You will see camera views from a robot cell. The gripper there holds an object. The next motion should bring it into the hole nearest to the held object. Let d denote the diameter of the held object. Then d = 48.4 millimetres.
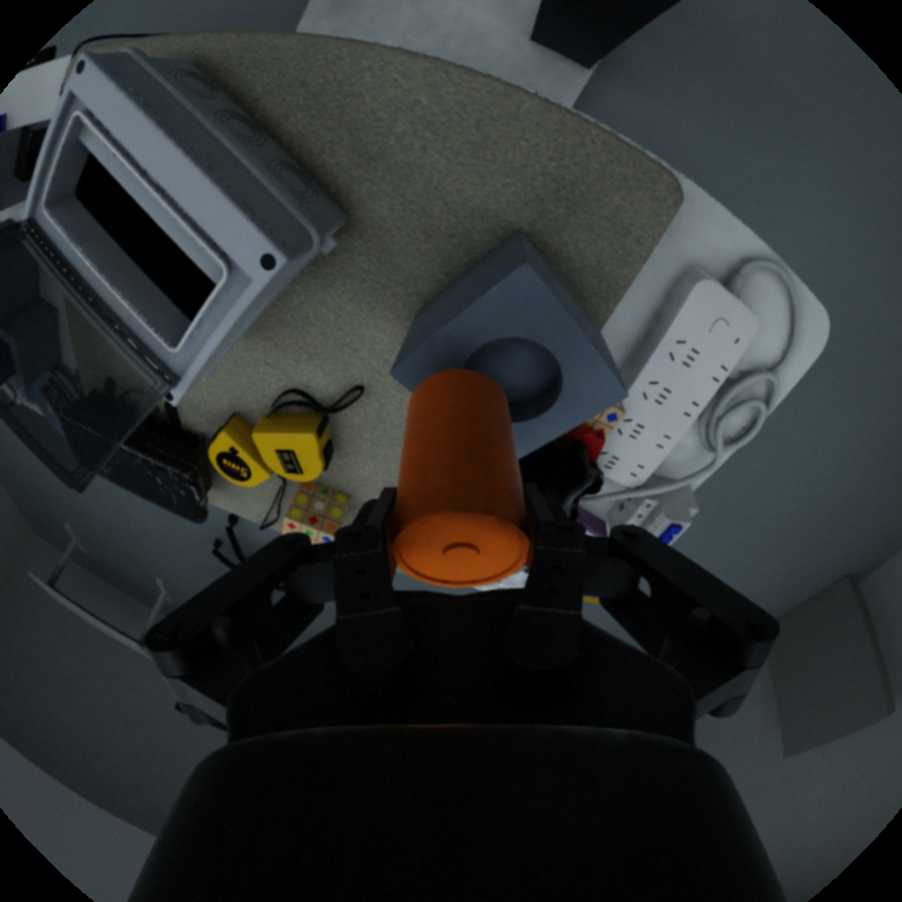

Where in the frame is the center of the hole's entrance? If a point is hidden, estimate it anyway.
[512, 383]
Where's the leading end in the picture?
[458, 411]
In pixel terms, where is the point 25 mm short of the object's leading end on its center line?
[458, 445]
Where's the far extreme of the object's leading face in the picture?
[457, 448]
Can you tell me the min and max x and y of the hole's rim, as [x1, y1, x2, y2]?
[461, 338, 562, 422]
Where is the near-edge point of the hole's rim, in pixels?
[516, 337]
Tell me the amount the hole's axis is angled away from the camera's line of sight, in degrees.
33.1
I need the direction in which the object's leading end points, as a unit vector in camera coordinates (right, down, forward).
[0.00, -0.68, 0.73]
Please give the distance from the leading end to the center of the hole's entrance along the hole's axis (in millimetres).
20
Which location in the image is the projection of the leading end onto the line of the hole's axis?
[512, 406]
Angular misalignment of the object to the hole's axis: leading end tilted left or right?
Left
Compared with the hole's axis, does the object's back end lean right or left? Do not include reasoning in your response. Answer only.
Right
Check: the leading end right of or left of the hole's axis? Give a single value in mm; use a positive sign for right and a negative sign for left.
-26
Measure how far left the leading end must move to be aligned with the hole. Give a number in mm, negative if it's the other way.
-26
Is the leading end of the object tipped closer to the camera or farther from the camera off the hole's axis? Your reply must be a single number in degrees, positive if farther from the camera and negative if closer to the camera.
+0.4
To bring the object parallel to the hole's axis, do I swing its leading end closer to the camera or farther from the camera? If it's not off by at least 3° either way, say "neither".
neither
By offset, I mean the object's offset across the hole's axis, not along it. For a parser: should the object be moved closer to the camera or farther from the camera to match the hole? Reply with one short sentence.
It should be moved closer to the camera.
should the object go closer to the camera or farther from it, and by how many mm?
closer to the camera, 5 mm
